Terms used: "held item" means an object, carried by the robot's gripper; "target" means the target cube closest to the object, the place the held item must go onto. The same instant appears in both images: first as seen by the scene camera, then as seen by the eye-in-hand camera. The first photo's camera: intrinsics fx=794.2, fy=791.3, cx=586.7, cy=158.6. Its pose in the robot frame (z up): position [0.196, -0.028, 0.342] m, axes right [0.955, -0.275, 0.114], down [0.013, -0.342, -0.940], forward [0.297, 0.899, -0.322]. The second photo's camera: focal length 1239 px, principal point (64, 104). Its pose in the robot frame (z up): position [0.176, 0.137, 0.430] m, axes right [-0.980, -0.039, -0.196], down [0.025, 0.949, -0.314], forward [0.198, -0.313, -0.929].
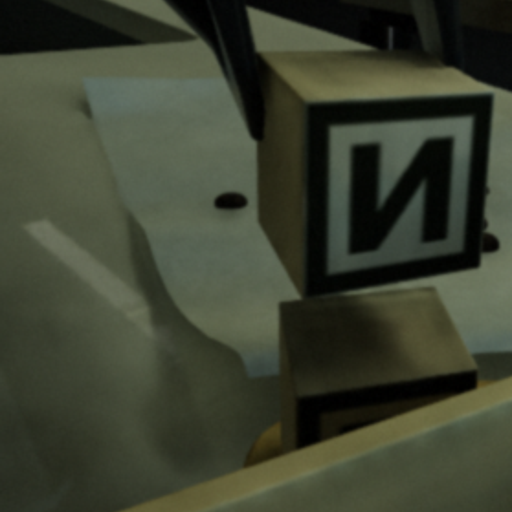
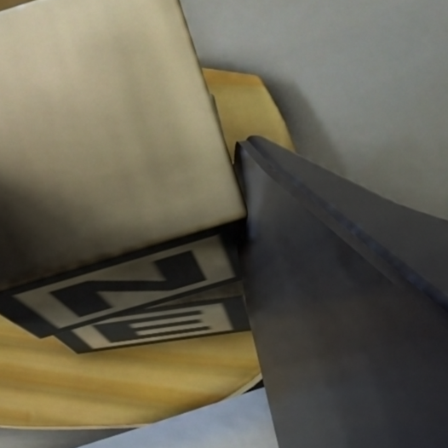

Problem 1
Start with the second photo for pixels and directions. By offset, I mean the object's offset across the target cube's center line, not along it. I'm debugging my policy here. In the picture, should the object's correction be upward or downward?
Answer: Upward

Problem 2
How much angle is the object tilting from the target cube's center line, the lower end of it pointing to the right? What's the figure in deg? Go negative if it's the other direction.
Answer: 0

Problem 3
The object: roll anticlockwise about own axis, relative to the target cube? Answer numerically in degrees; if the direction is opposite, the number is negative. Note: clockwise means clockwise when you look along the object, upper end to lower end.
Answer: 8

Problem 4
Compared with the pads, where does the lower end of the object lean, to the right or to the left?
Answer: Right

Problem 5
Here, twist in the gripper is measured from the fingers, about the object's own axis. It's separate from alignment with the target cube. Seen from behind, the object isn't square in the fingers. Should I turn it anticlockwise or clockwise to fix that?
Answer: clockwise

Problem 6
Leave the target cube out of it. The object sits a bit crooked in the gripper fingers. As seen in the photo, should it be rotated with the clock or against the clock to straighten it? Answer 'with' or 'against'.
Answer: with
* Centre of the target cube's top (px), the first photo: (374, 332)
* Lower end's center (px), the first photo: (366, 245)
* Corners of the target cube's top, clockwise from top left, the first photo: (277, 301), (436, 284), (480, 366), (294, 395)
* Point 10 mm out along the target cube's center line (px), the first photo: (376, 281)
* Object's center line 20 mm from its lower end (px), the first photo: (368, 134)
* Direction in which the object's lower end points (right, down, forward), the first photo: [-0.11, 0.94, 0.33]
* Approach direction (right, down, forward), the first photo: [-0.11, 0.94, 0.32]
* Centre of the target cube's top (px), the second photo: (124, 206)
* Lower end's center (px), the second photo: (118, 195)
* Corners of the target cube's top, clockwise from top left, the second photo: (12, 124), (214, 90), (246, 294), (32, 325)
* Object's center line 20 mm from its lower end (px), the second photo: (91, 150)
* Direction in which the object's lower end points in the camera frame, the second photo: [0.19, 0.32, 0.93]
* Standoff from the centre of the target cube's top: 15.6 mm
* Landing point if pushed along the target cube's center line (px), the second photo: (136, 223)
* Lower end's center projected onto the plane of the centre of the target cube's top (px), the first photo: (364, 325)
